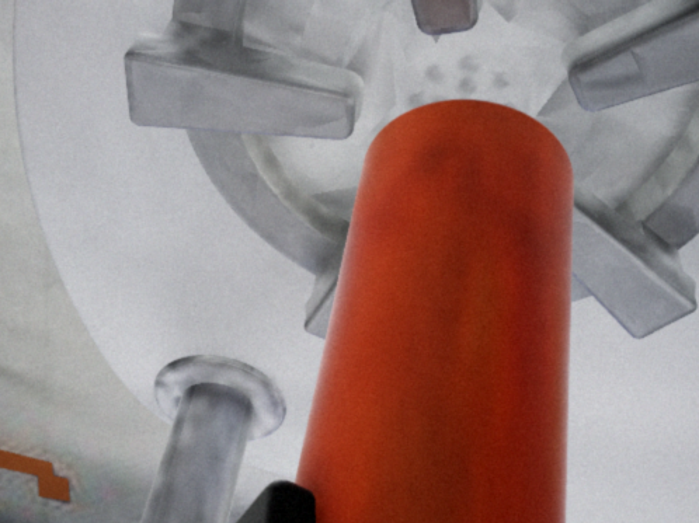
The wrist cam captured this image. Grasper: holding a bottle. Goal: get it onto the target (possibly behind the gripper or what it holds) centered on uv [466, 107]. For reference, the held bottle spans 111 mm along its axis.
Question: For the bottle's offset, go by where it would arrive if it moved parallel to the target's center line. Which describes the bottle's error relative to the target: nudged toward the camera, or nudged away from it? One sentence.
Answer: It's nudged toward the camera.

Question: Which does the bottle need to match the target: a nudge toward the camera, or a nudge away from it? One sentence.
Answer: It needs a nudge away from the camera.

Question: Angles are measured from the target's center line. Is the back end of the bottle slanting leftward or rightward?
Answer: It slants leftward.

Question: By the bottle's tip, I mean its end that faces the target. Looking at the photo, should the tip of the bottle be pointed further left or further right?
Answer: It should be pointed further left.

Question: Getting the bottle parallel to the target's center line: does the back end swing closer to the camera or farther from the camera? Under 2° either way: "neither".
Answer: closer

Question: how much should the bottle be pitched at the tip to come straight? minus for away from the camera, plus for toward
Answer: -8.1°
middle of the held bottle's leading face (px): [466, 177]
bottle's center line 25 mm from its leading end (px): [454, 290]
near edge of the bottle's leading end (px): [467, 94]
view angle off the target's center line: 31.3°
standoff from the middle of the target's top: 39.4 mm
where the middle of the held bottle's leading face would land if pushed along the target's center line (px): [469, 65]
